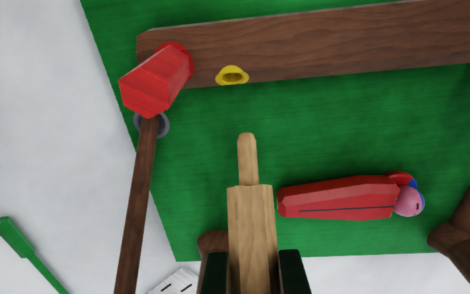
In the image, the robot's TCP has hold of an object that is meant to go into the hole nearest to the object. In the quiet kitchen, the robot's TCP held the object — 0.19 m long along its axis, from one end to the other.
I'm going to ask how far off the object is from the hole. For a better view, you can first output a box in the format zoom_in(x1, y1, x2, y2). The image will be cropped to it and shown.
zoom_in(150, 50, 320, 220)
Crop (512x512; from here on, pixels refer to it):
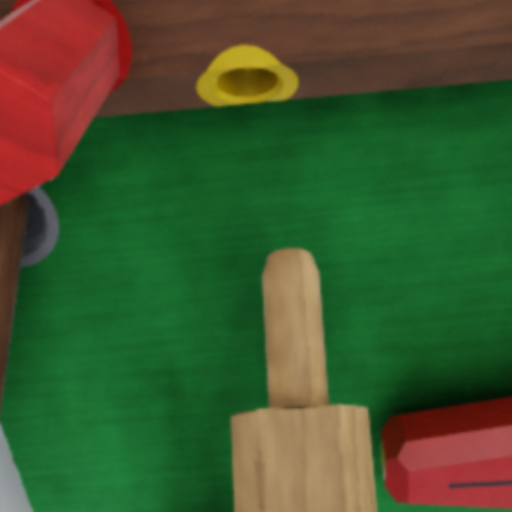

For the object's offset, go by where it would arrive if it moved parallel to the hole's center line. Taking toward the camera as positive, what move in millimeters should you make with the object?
8 mm

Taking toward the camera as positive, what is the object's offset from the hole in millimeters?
-8 mm

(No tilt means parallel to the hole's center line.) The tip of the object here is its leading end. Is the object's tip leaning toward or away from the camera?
It's leaning away from the camera.

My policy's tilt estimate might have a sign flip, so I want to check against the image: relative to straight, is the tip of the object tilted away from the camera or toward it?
The tip is tilted away from the camera.
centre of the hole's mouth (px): (247,85)
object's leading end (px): (289,254)
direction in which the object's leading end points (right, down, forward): [-0.05, -0.96, 0.27]
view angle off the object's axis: 72 deg
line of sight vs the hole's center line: 62 deg
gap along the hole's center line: 22 mm
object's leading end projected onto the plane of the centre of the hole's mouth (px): (280,110)
